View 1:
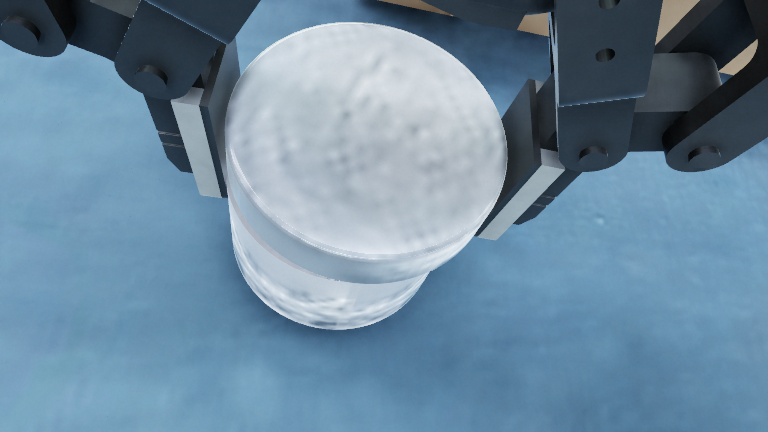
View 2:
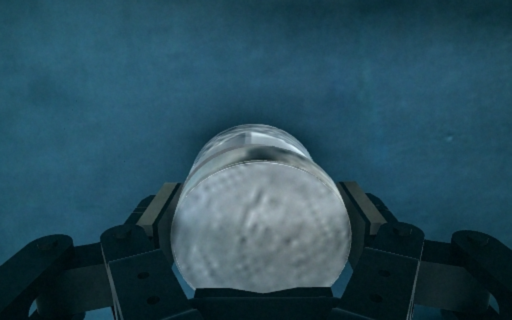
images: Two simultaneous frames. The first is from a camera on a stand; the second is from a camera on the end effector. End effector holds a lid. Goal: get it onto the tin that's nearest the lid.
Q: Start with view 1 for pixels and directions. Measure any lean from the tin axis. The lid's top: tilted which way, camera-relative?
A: Toward the camera.

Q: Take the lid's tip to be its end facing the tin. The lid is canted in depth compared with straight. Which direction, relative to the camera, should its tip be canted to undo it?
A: Toward the camera

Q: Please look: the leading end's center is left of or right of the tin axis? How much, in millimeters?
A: 2 mm right

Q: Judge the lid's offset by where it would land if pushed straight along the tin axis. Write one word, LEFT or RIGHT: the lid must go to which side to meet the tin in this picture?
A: LEFT

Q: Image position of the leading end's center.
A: (364, 157)

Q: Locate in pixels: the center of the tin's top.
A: (351, 169)

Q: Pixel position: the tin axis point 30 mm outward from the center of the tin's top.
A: (372, 83)

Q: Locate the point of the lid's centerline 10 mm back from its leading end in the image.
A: (371, 133)

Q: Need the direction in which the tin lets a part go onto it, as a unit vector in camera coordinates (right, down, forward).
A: [-0.19, 0.48, 0.86]

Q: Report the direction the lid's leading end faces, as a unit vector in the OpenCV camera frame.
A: [-0.18, 0.43, 0.88]

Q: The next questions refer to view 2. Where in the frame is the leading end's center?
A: (260, 225)

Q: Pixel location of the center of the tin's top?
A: (254, 218)

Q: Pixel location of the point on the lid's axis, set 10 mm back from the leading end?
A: (260, 241)

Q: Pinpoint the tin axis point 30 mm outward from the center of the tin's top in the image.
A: (254, 261)

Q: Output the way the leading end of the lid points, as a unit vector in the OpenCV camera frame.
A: [0.00, -0.35, 0.94]

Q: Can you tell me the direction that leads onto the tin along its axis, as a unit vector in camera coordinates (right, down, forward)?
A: [-0.01, -0.30, 0.96]

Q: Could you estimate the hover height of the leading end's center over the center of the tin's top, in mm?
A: 6

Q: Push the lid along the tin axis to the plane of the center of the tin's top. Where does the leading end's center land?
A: (260, 218)

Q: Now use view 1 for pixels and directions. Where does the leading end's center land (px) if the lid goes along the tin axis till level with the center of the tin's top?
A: (360, 171)

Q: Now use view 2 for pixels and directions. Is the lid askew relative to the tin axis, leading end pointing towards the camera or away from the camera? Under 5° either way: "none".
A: none
